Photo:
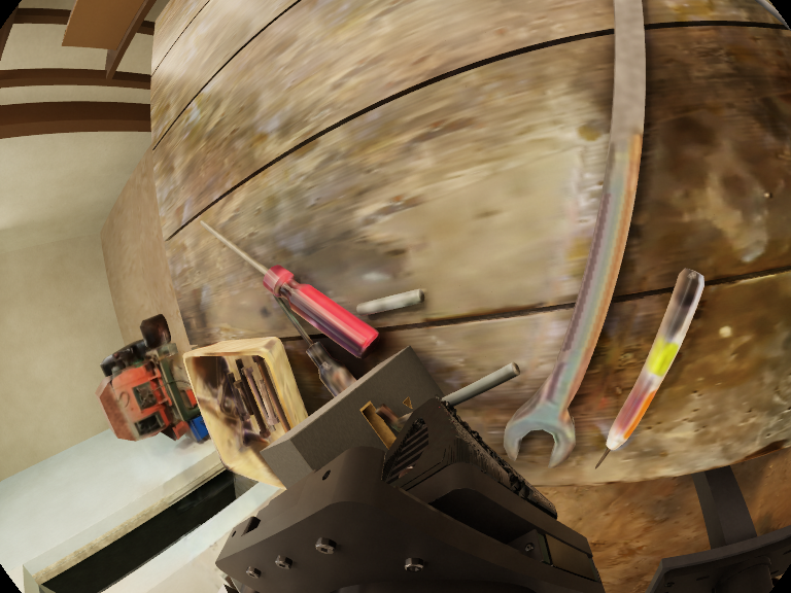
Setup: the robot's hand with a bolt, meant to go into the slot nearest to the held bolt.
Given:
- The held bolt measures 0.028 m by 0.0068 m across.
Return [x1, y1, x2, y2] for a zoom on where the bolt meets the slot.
[300, 280, 580, 560]
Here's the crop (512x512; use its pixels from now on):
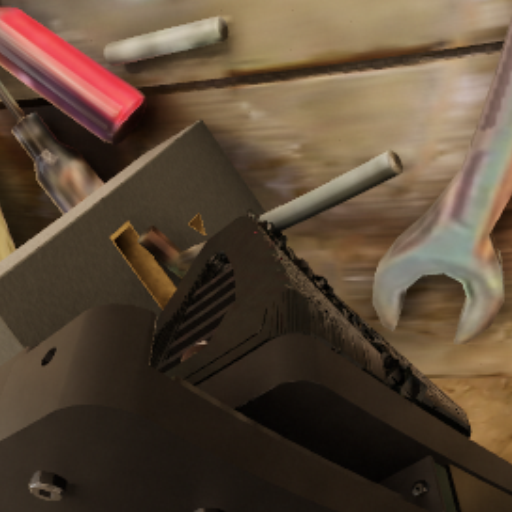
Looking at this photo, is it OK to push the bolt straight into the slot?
No. Tilt the bolt's tail end 7 deg away from the viewer, pivoting on its leading end. Roll it 15 deg clockwise, as seen from its tail end. Shift the bolt 7 mm toward the viewer. Then slide it straight in.
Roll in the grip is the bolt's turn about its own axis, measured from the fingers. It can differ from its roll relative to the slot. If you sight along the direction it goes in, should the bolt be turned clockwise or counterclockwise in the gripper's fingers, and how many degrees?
Counterclockwise, 4 degrees
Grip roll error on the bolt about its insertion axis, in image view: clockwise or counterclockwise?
clockwise
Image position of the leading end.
x=173, y=266
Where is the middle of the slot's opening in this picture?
x=151, y=274
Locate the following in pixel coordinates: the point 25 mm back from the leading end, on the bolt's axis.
x=228, y=242
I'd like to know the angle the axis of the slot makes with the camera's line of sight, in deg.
45 deg
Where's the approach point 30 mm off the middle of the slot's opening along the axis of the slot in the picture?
x=227, y=242
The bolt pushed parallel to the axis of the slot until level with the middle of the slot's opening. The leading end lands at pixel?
x=167, y=268
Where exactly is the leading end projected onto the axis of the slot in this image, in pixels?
x=157, y=271
